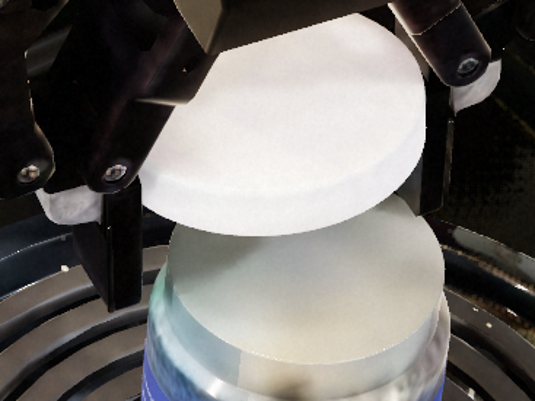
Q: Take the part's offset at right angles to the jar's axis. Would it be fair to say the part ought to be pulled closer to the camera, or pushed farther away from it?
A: pulled
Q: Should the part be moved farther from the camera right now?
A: No
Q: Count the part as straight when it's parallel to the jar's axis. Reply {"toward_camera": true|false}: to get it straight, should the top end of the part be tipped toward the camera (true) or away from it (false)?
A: {"toward_camera": true}
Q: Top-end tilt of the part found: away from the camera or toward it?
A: The top end is tilted 4° away from the camera.
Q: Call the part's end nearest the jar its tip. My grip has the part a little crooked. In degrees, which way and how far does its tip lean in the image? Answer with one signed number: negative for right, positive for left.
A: -7°
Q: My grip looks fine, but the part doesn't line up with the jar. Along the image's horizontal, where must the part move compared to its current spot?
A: To the right of it.
